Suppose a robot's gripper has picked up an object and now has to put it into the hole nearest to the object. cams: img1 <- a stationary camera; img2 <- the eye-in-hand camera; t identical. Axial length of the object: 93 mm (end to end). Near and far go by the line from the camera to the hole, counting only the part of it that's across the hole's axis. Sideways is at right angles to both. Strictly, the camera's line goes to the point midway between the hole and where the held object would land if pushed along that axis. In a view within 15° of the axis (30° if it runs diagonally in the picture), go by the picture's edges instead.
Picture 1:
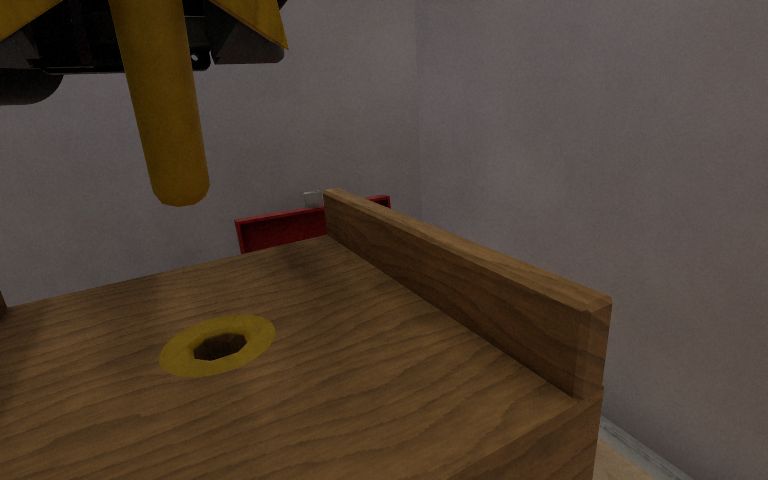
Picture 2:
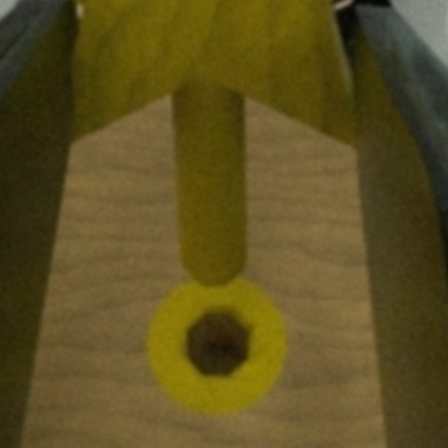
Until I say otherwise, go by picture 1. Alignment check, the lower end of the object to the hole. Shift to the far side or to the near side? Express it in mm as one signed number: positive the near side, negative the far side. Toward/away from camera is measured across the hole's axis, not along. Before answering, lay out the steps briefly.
Picture 1: lower end at (183, 198), hole at (219, 342)
Picture 2: lower end at (214, 267), hole at (216, 341)
Let g be the gap along the axis, d the offset away from picture 1's camera, and s the offset to the right in picture 1
s ≈ -0.6 mm
In picture 1 it looks 29.2 mm out along the axis: 0.87 g + 0.49 d = 29.2
In picture 2 it looks 10.2 mm out along the axis: 0.4 g - 0.91 d + 0.14 s = 10.2
Solving: g = 32.0 mm, d = 2.8 mm
Final answer: 2.8
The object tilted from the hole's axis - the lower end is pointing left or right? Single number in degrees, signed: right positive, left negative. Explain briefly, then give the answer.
Lower end at (183, 198)
30 mm back along its center line: (151, 30)
If it were straight, that would be at (145, 30)
The difference has a component of 6.1 px right
At about 6.65 px/mm, that's 6.1 / 6.65 = 0.9 mm
Its top leans asin(0.9 / 30) = 2° that way, so its lower end points left
Final answer: -2
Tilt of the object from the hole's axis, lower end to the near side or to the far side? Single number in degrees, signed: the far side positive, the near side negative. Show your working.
If it were straight, the object would be seen about 79° from end-on
It's seen about 64° from end-on
Its top leans 79 - 64 = 15° to the near side, so its lower end points to the far side
Final answer: 15
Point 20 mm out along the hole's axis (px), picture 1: (200, 257)
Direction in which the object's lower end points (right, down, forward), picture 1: [-0.08, 0.84, 0.53]
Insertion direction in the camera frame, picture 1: [0.06, 0.94, 0.33]
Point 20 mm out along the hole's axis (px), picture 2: (214, 287)
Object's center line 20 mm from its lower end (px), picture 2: (211, 167)
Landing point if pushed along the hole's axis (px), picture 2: (219, 357)
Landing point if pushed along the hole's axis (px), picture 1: (215, 337)
